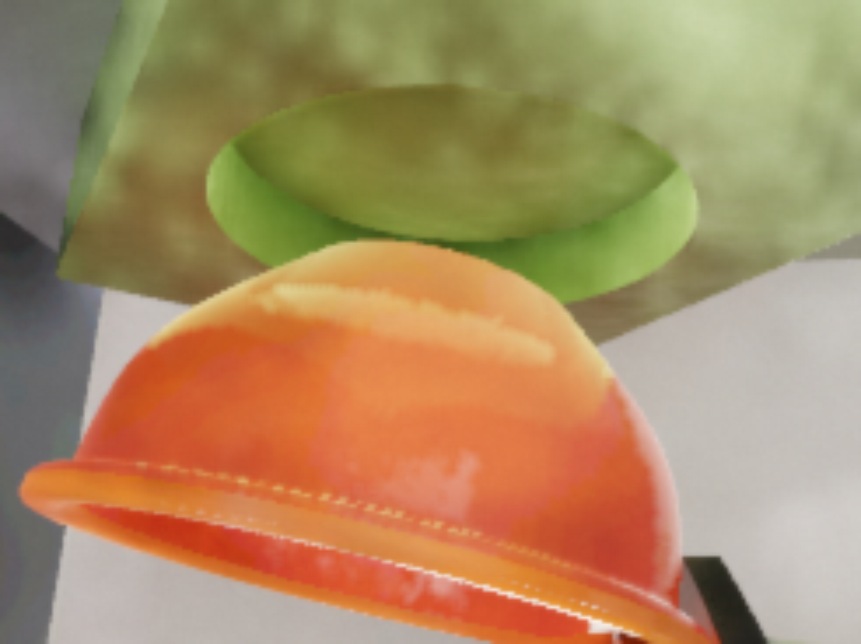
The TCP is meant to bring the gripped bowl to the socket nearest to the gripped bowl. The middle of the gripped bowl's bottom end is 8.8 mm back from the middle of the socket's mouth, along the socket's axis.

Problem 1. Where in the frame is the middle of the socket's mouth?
(452,225)

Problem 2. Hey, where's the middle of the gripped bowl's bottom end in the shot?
(440,306)

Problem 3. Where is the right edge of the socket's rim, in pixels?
(689,237)

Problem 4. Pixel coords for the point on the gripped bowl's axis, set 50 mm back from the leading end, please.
(369,580)

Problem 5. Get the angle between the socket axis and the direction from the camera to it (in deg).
64°

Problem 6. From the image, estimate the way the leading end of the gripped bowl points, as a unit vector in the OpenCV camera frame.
[0.22, -0.92, 0.32]

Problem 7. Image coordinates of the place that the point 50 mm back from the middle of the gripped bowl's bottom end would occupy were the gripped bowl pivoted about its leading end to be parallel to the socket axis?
(426,589)

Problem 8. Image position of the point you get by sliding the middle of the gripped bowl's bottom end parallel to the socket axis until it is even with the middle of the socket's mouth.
(442,261)

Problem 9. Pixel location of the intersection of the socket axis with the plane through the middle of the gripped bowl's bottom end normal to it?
(450,273)

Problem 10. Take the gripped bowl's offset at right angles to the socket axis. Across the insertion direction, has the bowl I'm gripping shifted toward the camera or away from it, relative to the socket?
It has shifted away from the camera.

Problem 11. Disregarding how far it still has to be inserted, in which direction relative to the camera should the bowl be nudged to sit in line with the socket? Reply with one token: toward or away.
toward

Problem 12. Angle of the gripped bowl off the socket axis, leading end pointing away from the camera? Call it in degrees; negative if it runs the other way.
1

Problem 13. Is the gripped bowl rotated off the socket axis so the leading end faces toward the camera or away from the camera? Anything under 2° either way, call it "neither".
neither

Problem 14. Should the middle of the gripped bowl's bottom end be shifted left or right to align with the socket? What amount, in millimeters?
right, 2 mm

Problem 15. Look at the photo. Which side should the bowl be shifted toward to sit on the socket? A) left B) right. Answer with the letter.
B

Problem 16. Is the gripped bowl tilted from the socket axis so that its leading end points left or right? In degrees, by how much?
right, 11°

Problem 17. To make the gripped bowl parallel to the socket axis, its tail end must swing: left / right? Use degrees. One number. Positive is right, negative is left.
11
